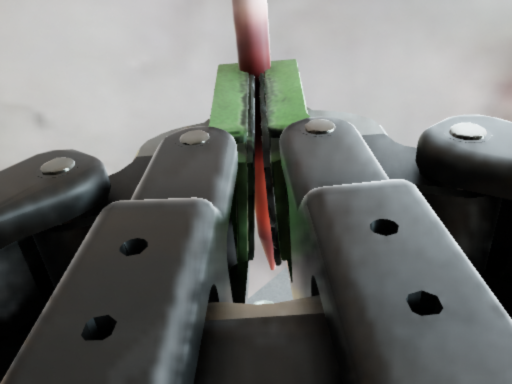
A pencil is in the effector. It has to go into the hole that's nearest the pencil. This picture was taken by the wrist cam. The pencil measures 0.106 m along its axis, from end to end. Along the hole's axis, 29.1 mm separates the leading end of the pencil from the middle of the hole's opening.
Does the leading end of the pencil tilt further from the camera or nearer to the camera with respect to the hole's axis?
further
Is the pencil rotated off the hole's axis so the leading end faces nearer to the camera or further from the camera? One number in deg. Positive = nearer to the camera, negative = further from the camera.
-4
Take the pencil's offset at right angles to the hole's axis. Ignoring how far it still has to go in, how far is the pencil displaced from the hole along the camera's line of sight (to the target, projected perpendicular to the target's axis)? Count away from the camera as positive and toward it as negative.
-4.3 mm
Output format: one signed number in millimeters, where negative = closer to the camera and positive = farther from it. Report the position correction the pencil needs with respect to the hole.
4.3
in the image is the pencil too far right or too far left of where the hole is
too far right
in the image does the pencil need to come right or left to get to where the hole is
left
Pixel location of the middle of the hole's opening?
x=265, y=313
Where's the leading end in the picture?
x=272, y=269
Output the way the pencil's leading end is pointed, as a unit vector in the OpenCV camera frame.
[0.08, 0.75, 0.66]
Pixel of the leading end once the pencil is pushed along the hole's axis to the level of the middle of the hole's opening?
x=265, y=323
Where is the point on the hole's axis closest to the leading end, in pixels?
x=272, y=259
